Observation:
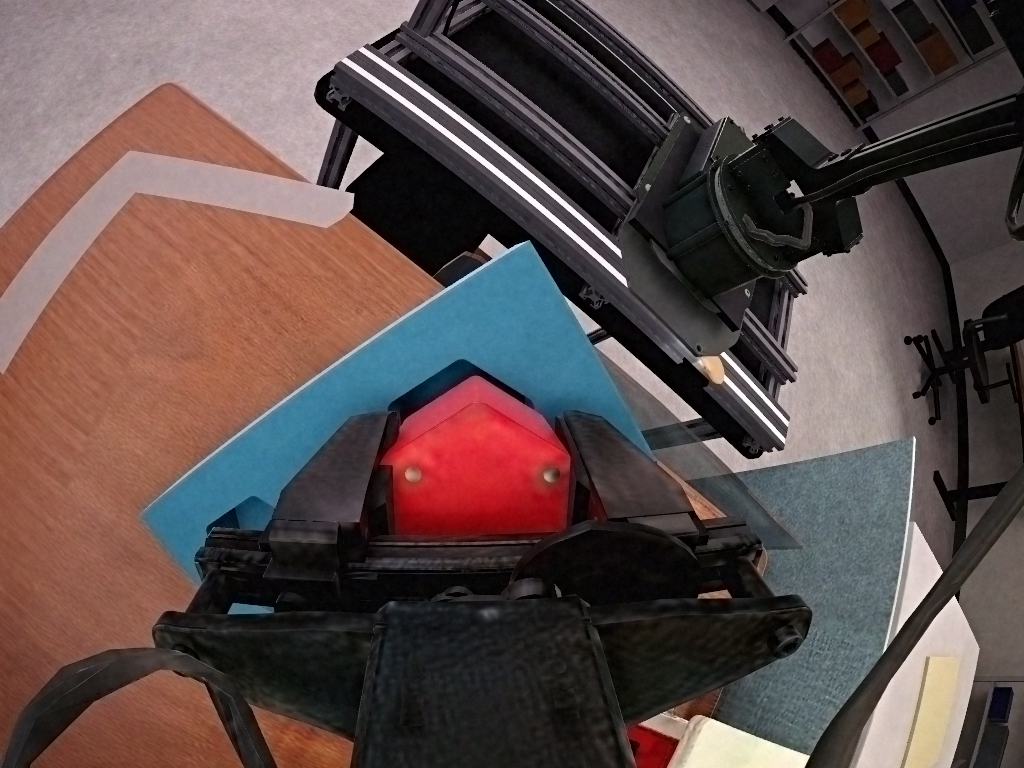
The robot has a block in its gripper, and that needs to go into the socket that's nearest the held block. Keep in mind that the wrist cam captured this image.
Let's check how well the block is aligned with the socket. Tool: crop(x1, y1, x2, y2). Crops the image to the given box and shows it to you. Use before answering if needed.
crop(320, 270, 600, 550)
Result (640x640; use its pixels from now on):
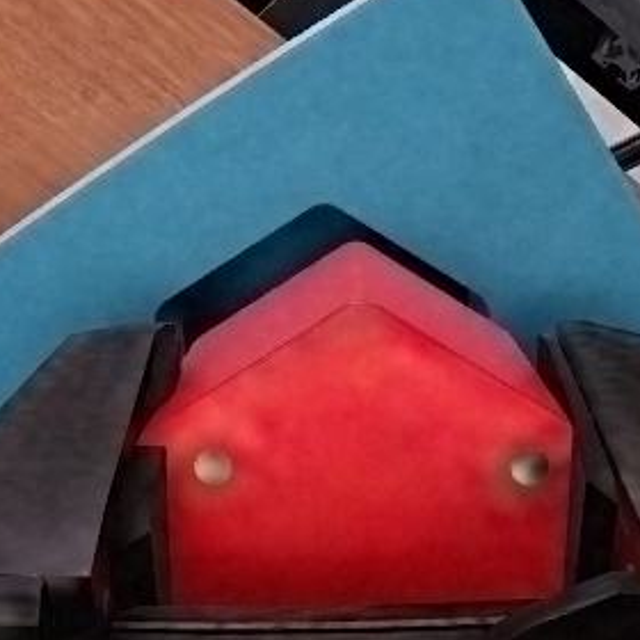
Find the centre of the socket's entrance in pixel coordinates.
(329,395)
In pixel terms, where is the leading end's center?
(358,428)
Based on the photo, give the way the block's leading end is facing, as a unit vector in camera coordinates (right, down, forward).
[-0.08, -0.14, 0.99]
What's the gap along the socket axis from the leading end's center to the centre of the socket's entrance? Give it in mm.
6.1 mm
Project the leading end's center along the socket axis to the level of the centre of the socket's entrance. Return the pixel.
(357,410)
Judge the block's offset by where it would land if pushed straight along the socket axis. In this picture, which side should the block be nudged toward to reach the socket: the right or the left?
It should be nudged toward the left.
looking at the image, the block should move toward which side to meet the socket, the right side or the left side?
the left side
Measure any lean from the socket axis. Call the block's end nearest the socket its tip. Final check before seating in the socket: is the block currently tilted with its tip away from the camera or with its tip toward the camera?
It is tilted with its tip 6° away from the camera.
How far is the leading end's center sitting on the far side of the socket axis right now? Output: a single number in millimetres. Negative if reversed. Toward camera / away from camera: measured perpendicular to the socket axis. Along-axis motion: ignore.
2.1
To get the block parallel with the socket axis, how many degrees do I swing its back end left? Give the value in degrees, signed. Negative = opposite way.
0
